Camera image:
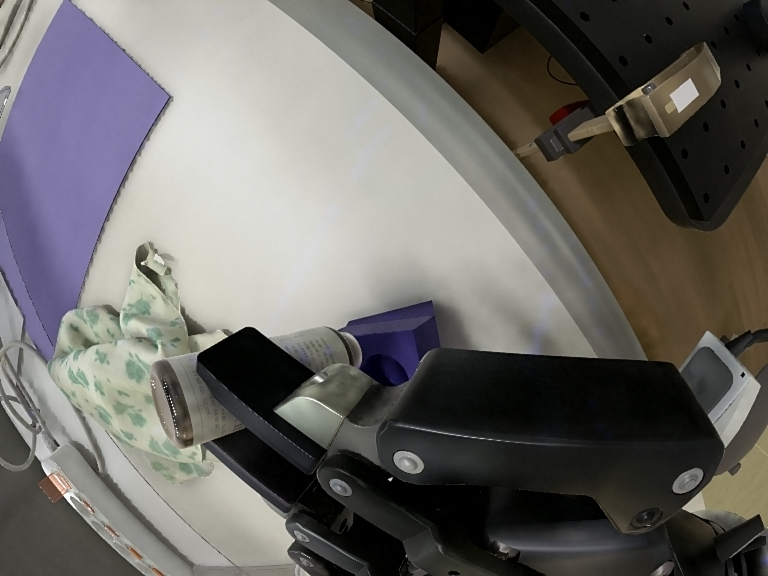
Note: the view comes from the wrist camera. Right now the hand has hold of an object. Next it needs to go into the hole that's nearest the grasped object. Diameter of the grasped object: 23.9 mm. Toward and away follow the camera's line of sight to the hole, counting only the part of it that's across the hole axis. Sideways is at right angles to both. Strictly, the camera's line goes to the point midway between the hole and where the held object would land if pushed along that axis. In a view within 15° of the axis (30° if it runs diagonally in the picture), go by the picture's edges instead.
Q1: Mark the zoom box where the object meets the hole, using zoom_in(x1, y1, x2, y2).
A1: zoom_in(110, 180, 500, 570)
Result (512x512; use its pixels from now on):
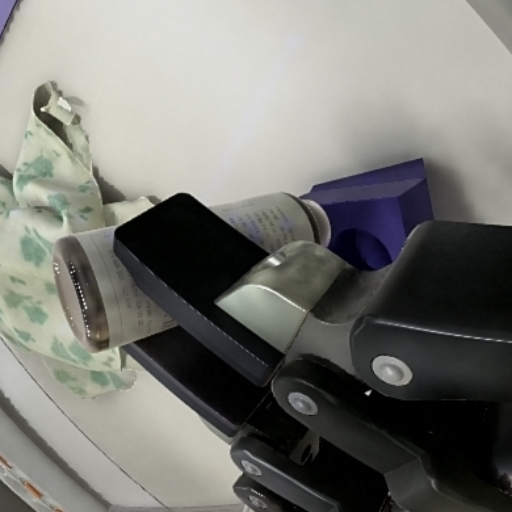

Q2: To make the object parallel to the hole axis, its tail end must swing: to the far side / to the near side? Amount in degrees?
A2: Near side, 6°

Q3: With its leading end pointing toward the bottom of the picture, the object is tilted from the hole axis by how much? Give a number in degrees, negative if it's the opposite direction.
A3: 8
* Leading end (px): (309, 226)
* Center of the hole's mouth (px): (358, 263)
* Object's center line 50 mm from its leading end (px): (152, 274)
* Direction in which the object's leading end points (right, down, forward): [0.60, -0.08, 0.80]
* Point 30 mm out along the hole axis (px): (309, 303)
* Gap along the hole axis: 20 mm
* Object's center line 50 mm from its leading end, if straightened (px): (175, 297)
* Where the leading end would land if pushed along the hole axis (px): (343, 208)
